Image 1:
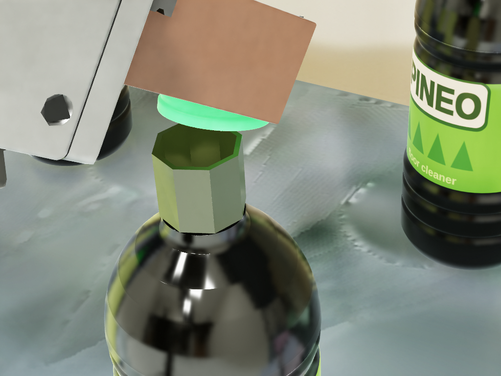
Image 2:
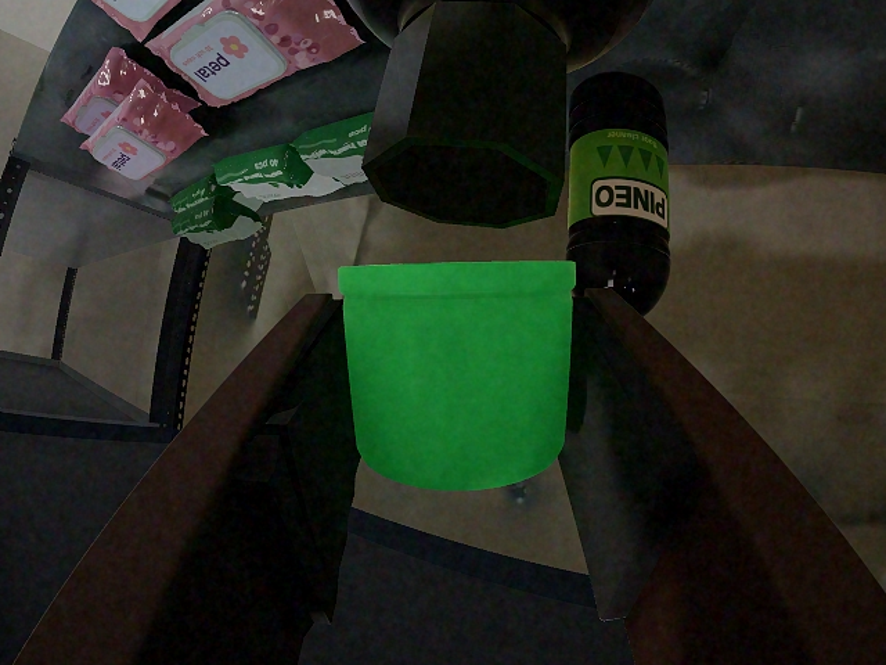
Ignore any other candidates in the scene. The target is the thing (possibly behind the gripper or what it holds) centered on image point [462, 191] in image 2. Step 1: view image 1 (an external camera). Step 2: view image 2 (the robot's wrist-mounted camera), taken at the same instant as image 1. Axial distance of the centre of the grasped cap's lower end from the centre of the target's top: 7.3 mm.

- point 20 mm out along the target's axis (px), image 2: (441, 356)
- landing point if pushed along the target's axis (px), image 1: (215, 136)
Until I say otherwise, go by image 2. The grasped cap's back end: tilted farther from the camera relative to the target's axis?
yes
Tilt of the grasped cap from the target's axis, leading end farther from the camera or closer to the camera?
closer
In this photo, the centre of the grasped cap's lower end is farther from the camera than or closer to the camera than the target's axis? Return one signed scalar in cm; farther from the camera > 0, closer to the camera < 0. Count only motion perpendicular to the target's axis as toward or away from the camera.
0.58
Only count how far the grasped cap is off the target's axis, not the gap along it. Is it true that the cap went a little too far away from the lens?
Yes
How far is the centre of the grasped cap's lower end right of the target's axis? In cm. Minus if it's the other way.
0.04
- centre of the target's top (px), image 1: (197, 143)
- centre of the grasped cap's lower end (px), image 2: (456, 262)
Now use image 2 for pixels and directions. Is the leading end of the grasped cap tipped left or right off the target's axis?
left
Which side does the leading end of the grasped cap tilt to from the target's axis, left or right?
left
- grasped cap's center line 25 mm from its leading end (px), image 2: (460, 445)
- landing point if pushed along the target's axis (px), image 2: (463, 210)
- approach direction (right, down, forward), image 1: [0.04, 0.80, 0.60]
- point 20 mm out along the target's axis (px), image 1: (191, 79)
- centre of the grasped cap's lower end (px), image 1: (214, 113)
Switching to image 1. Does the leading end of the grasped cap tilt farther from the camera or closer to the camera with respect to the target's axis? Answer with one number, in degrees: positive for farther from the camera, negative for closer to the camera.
-15.4
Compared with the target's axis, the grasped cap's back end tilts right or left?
right
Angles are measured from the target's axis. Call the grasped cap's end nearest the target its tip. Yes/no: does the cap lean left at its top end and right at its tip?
no
